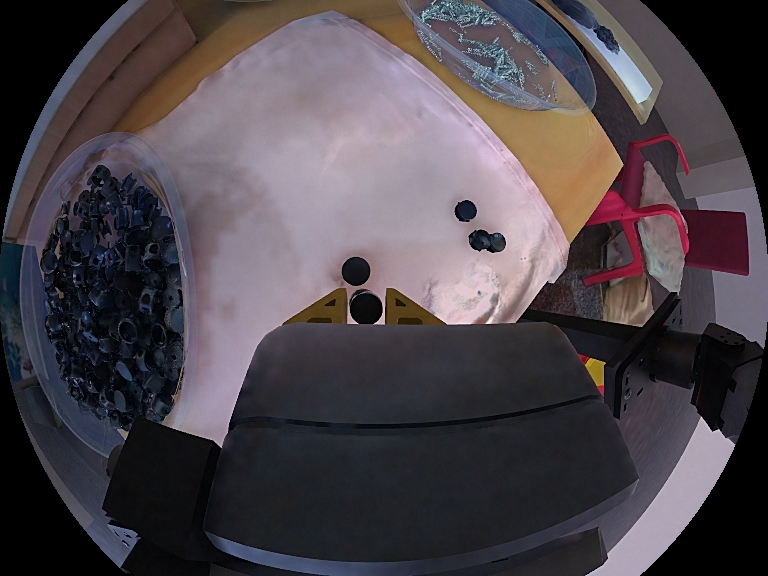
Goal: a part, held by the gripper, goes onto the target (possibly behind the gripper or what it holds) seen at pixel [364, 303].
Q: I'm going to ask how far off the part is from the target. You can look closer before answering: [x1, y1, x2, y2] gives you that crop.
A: [310, 250, 410, 350]
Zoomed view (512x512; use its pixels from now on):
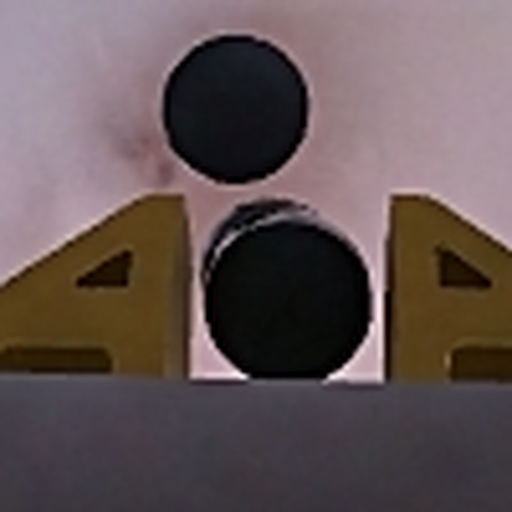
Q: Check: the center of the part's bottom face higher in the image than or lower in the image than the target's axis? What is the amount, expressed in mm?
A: 0.2 mm lower
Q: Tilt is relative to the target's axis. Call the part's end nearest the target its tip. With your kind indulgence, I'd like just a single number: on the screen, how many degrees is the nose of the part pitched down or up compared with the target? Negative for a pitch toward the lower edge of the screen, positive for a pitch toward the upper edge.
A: +5.5°
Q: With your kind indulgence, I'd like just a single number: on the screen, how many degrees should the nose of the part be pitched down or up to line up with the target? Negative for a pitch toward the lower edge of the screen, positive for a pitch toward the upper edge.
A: -5.5°
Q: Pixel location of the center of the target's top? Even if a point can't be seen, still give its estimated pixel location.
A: (276, 275)
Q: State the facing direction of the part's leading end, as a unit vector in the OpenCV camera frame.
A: [-0.08, -0.13, 0.99]
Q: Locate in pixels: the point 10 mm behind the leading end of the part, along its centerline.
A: (288, 305)
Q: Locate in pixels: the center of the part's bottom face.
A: (286, 285)
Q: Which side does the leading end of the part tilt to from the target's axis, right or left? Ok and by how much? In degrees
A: 4.0 degrees right
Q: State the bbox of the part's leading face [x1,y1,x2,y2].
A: [207, 206, 366, 362]
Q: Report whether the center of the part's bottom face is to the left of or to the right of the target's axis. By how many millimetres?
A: 0.3 mm right
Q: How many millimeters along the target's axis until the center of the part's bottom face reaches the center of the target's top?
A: Unclear from nearly end-on: about 0 to 15 mm. A side view would settle it.
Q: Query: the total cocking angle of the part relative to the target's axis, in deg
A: 6.8
